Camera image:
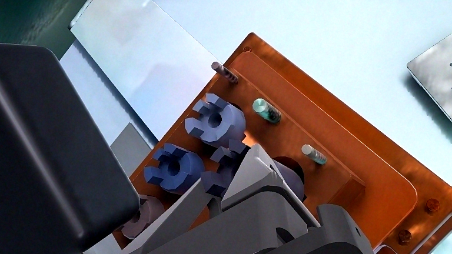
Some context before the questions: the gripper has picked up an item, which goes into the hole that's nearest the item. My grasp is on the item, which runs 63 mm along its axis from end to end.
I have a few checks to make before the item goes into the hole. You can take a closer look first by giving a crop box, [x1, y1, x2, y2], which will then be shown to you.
[200, 104, 350, 254]
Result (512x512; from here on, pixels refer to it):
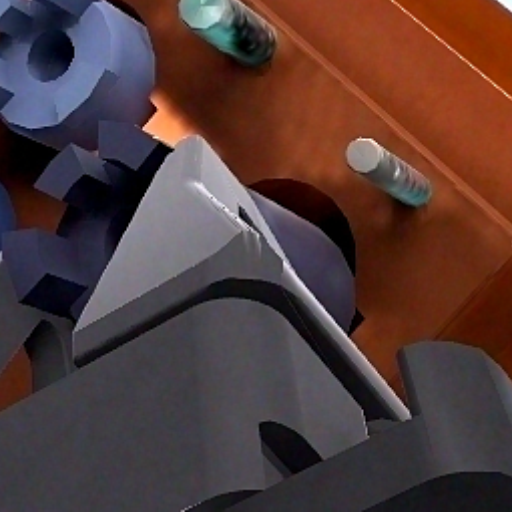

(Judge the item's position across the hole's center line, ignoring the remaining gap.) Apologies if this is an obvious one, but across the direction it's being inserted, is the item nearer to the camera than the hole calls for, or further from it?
nearer

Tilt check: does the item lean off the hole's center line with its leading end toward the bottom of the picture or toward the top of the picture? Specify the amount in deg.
down, 1°

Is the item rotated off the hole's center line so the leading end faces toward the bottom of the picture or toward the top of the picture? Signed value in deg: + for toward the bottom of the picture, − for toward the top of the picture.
1

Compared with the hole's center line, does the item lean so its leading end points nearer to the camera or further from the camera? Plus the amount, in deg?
nearer, 1°

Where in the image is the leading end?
(276, 303)

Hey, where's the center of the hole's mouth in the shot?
(284, 268)

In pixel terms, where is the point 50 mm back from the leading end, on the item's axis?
(135, 245)

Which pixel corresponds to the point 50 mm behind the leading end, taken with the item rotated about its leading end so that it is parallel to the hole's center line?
(138, 255)
